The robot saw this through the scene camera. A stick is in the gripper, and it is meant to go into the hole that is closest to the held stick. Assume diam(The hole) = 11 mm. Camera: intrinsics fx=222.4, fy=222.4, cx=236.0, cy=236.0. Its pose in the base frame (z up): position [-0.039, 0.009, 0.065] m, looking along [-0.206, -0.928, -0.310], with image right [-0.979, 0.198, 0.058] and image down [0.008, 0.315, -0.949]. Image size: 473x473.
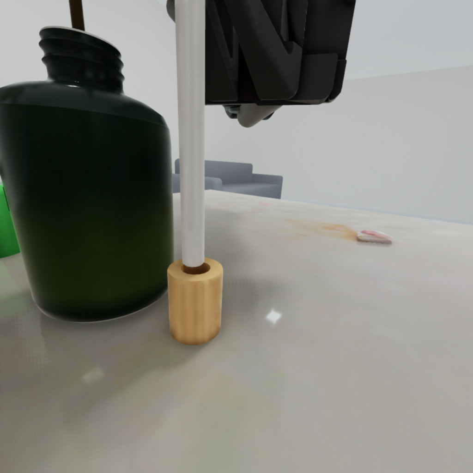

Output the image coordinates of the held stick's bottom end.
(193,263)
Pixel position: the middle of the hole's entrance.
(195,267)
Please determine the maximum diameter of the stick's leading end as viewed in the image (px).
22 px
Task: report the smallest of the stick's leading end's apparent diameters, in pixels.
9 px
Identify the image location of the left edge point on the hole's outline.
(180,268)
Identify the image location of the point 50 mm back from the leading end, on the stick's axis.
(191,110)
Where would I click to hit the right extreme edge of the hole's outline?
(210,267)
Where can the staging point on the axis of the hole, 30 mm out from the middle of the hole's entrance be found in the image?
(195,187)
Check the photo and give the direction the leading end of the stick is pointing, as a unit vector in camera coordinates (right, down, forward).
[-0.05, 0.95, 0.31]
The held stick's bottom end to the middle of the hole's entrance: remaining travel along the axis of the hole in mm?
3 mm
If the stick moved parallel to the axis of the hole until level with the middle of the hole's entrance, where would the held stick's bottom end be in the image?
(193,269)
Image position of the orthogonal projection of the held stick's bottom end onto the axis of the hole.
(195,261)
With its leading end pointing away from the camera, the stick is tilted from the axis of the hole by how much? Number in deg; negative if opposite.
0
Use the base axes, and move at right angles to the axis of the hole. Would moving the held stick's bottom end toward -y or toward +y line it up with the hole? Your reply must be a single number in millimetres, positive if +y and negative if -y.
-2
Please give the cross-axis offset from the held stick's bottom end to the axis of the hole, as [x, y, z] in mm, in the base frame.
[-0.9, -1.6, 0.0]
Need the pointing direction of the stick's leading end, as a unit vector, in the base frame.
[-0.01, 0.01, -1.00]
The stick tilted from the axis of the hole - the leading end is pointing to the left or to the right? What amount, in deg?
right, 1°
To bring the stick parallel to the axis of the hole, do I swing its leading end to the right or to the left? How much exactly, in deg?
left, 1°
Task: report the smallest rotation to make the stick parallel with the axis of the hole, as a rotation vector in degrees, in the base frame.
[0, -1, 0]
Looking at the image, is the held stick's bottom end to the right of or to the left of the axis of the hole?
left
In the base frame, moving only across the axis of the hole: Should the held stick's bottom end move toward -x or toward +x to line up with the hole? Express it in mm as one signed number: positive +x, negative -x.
-1
